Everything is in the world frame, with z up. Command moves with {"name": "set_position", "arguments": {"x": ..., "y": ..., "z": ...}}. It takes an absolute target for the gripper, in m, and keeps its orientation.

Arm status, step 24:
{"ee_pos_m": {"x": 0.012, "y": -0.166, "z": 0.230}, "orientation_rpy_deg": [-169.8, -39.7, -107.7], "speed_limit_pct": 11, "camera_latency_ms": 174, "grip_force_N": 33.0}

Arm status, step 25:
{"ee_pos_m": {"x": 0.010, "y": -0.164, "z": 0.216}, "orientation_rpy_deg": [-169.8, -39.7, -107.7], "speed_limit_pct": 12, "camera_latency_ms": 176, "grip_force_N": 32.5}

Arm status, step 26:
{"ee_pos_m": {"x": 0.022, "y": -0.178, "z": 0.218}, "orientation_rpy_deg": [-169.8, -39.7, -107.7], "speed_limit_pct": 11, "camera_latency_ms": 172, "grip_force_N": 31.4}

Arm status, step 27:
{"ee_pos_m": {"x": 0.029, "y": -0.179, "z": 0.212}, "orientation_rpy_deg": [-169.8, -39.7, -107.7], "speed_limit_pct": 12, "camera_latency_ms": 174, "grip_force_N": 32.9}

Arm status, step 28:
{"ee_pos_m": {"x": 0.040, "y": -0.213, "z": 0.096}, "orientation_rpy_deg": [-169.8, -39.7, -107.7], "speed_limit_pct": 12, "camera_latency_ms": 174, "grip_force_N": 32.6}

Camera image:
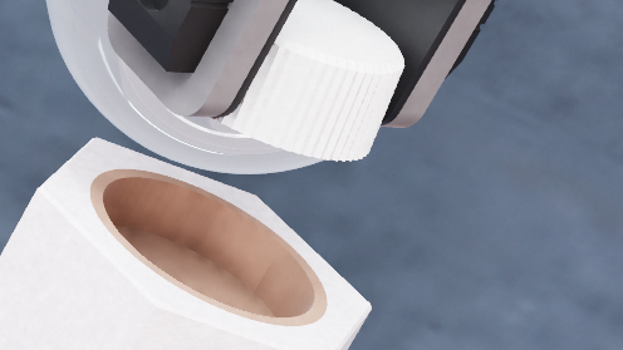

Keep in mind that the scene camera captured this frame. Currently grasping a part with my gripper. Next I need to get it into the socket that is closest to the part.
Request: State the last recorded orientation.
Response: [-169.8, -39.7, -107.7]
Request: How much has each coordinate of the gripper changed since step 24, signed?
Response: {"x": 0.028, "y": -0.047, "z": -0.134}
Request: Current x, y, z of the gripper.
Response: {"x": 0.040, "y": -0.213, "z": 0.096}
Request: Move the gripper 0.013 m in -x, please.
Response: {"name": "set_position", "arguments": {"x": 0.027, "y": -0.213, "z": 0.096}}
